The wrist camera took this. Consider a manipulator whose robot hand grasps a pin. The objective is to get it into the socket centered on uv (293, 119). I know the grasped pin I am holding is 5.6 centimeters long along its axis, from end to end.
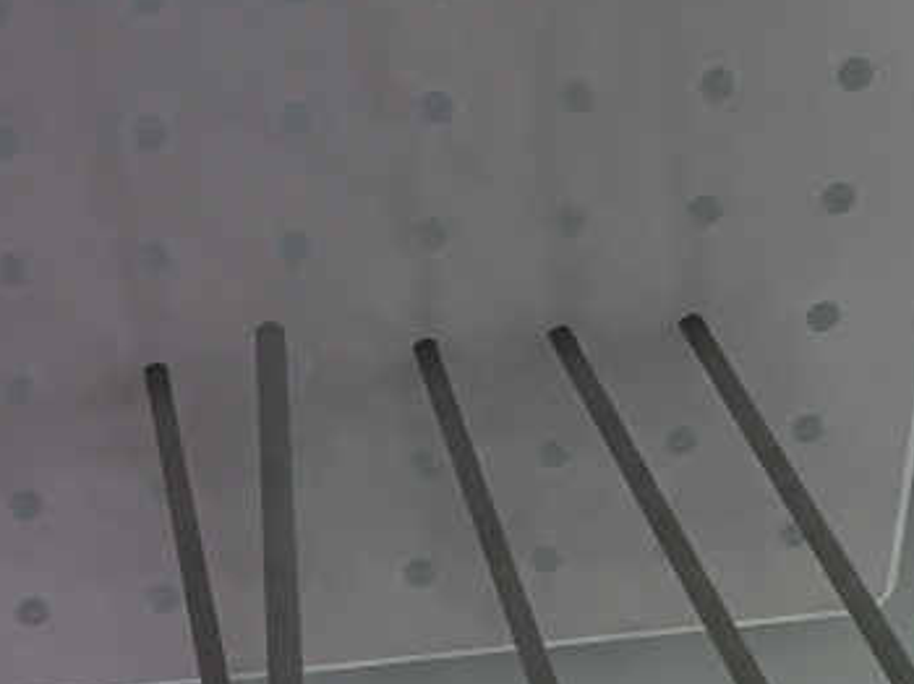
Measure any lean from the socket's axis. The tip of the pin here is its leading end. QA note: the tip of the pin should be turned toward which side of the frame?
Left
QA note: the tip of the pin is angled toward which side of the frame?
Right
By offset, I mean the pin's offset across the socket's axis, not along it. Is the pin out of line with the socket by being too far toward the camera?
Yes
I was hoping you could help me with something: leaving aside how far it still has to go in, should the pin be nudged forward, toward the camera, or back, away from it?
back
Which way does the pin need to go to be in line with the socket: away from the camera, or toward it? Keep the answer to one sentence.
It needs to go away from the camera.
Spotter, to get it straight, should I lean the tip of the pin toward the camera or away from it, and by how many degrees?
Away from the camera, 11°
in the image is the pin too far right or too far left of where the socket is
too far left
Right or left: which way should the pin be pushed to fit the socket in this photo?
It should be pushed to the right.
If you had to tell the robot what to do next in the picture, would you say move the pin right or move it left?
I'd say move it right.
